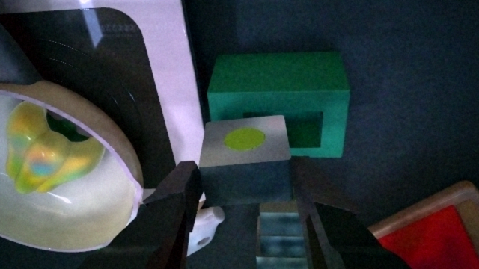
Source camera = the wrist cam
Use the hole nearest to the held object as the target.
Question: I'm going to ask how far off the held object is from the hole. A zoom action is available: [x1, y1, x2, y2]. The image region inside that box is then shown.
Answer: [70, 9, 330, 269]
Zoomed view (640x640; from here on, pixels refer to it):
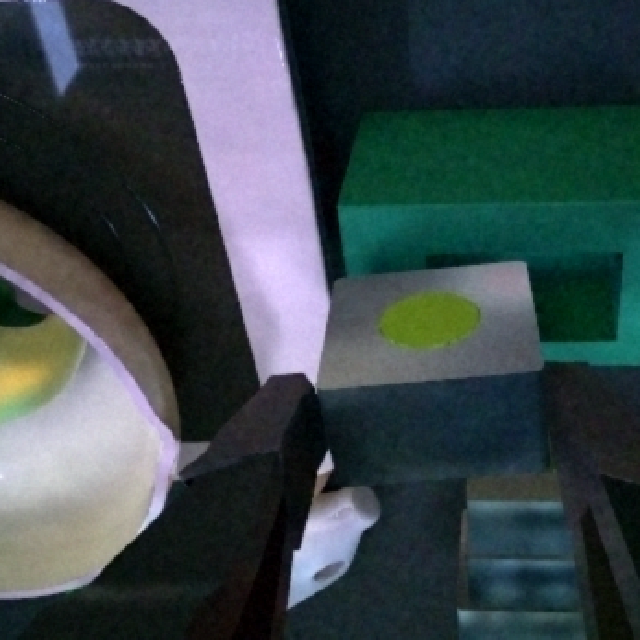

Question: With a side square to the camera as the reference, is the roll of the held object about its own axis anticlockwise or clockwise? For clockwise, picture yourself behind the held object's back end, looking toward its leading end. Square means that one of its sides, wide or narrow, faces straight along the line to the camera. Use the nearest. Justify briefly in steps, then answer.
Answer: Across its leading end, its midline runs from (343, 323) to (529, 306)
Square to the camera, that would run from (342, 315) to (529, 314)
So it's rolled about 6° anticlockwise
=> anticlockwise

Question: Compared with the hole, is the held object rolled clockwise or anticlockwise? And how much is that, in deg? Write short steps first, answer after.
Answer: Across its leading end, its midline runs from (343, 323) to (529, 306)
Matched to the hole, that would run from (342, 319) to (529, 310)
So it's rolled about 3° anticlockwise
=> 3 degrees anticlockwise

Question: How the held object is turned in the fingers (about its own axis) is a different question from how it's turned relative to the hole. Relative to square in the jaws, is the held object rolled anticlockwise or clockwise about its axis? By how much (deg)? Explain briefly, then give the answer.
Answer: Across its leading end, its midline runs from (343, 323) to (529, 306)
Square in the fingers, that would run from (342, 314) to (529, 315)
So it's rolled about 6° anticlockwise
=> 6 degrees anticlockwise

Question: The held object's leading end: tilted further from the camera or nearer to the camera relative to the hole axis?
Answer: further

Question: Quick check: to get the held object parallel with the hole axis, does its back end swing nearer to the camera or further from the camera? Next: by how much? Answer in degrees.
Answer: 6 degrees further
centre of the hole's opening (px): (523, 299)
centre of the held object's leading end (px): (435, 315)
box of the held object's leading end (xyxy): [334, 259, 531, 366]
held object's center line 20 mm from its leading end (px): (435, 372)
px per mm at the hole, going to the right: 4.9
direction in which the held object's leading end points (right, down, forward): [0.02, -0.52, 0.85]
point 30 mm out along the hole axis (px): (524, 399)
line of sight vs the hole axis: 37 degrees
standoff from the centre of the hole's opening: 6.6 mm
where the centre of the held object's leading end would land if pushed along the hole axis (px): (437, 295)
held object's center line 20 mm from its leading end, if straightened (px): (428, 381)
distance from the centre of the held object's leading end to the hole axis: 17.7 mm
